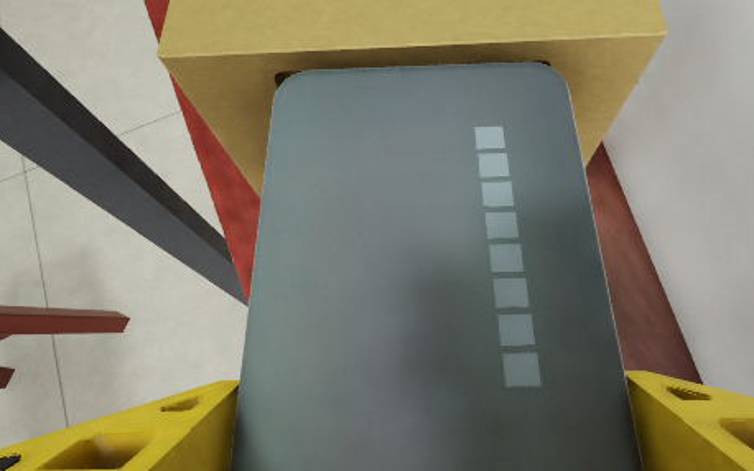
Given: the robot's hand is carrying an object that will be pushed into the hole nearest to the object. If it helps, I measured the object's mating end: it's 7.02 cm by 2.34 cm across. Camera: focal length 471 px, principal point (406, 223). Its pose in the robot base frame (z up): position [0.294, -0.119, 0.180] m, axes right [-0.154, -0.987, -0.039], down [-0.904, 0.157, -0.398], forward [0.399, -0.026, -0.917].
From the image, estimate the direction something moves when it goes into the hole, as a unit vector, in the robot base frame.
[0.99, -0.13, 0.00]
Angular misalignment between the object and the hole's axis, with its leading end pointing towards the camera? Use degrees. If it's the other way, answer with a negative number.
0
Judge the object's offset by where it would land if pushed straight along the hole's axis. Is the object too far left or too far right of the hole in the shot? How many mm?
Right, 1.8 mm
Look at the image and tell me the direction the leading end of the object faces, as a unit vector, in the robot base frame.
[0.99, -0.14, -0.01]
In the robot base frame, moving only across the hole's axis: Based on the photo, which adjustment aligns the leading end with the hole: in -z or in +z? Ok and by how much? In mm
-z, 4.7 mm
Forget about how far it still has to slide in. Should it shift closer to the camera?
No
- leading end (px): (419, 92)
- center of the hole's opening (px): (412, 97)
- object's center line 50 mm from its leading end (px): (425, 275)
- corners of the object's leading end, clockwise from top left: (290, 66), (548, 56), (529, 114), (311, 122)
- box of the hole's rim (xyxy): [270, 59, 554, 128]
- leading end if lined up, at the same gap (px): (412, 104)
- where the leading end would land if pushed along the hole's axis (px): (418, 85)
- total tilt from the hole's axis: 0°
